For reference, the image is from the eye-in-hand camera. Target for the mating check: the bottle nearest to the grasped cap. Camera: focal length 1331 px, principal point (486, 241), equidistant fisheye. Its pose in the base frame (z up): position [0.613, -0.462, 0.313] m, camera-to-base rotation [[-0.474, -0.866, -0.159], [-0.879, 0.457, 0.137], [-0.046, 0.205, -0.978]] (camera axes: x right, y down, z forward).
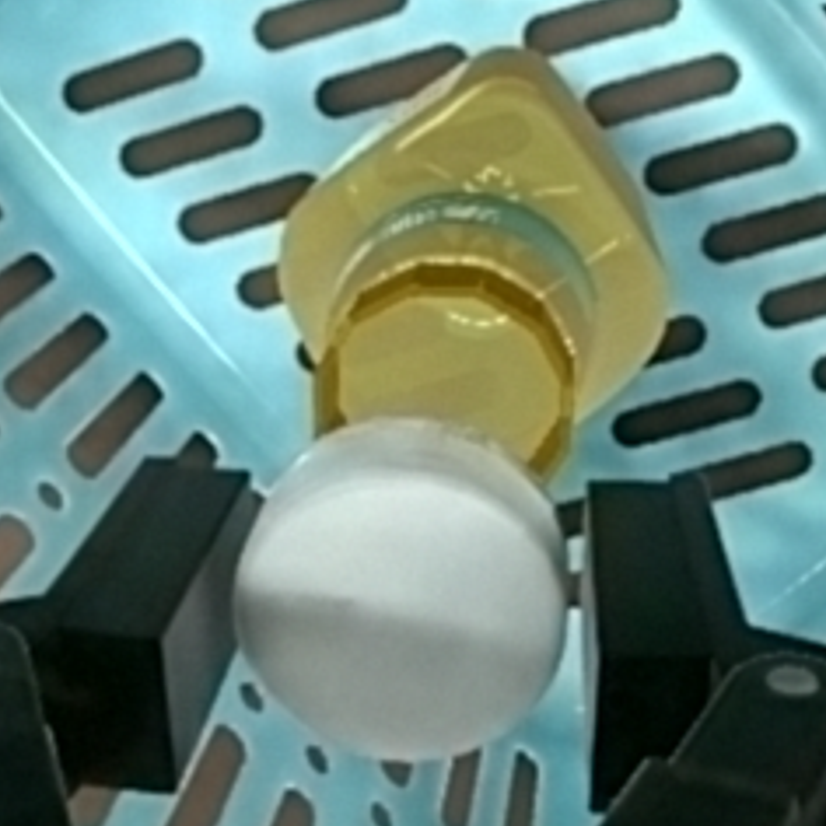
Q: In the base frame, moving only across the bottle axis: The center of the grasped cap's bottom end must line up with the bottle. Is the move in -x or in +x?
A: +x
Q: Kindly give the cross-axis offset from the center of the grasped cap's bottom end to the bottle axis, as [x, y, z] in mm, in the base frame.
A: [14.1, -11.6, 0.0]
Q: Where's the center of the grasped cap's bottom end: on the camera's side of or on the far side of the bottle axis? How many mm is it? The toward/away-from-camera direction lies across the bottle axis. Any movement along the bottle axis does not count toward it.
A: 18.3 mm to the far side
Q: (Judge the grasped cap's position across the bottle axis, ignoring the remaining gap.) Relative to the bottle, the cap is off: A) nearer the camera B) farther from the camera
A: B
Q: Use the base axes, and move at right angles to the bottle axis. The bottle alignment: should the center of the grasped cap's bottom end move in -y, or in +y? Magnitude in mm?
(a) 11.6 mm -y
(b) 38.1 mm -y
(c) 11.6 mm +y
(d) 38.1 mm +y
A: a
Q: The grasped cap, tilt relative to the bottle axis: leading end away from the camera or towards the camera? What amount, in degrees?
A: 0°
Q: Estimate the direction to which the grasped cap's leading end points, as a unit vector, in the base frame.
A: [0.01, 0.00, -1.00]
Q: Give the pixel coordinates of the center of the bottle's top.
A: (441, 413)
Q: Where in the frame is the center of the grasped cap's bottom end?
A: (411, 562)
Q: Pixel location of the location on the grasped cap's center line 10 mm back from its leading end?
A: (403, 599)
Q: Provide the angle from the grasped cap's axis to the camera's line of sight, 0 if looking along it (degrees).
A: 27
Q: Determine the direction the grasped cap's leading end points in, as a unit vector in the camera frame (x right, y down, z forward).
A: [0.04, -0.21, 0.98]
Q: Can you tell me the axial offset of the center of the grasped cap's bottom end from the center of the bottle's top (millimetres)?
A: 5.0
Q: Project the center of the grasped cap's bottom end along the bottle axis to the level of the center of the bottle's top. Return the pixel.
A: (415, 545)
